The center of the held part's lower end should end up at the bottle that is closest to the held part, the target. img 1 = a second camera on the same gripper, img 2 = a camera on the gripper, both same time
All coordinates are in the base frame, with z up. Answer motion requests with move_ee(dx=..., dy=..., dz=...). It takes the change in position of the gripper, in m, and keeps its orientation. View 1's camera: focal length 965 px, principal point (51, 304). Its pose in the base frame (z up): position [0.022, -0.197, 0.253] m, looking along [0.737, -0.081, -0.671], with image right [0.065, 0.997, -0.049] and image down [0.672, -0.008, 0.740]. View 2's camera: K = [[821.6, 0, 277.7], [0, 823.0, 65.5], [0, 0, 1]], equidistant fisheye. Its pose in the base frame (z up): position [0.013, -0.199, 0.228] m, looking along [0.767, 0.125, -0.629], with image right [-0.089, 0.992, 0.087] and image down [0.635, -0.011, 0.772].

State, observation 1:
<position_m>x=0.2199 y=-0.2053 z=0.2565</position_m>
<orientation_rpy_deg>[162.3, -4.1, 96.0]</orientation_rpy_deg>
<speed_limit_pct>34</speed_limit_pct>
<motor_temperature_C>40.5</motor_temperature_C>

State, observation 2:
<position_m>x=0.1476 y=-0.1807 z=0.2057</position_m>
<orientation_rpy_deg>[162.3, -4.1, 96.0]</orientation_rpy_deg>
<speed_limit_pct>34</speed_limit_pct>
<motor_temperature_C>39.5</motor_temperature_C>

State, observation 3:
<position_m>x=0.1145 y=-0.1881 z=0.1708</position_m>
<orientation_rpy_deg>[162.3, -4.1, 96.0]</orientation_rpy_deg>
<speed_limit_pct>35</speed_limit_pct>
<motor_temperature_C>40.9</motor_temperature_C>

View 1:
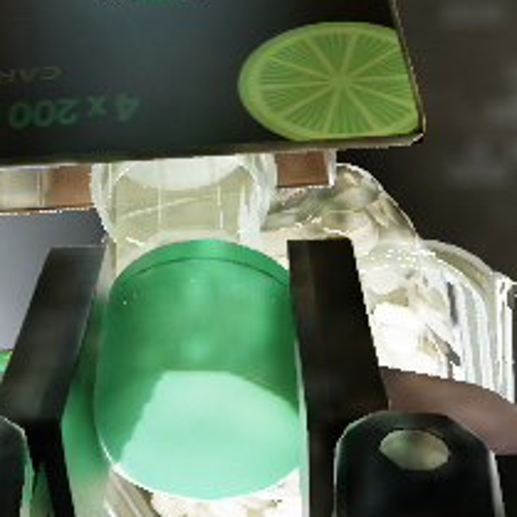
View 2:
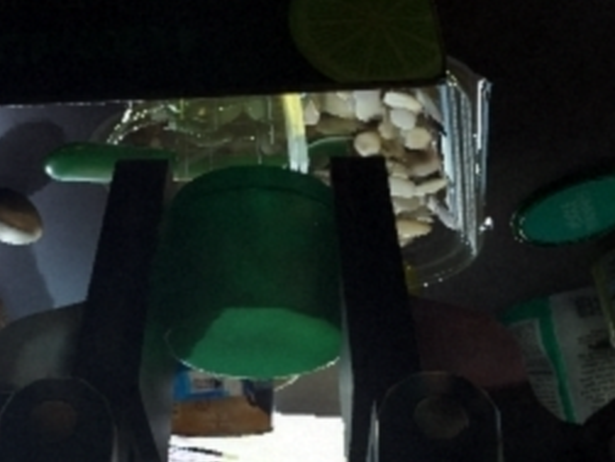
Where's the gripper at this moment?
x=0.1145 y=-0.1881 z=0.1708
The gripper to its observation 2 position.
move_ee(dx=0.0331, dy=0.0074, dz=0.0349)
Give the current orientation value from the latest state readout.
[162.3, -4.1, 96.0]
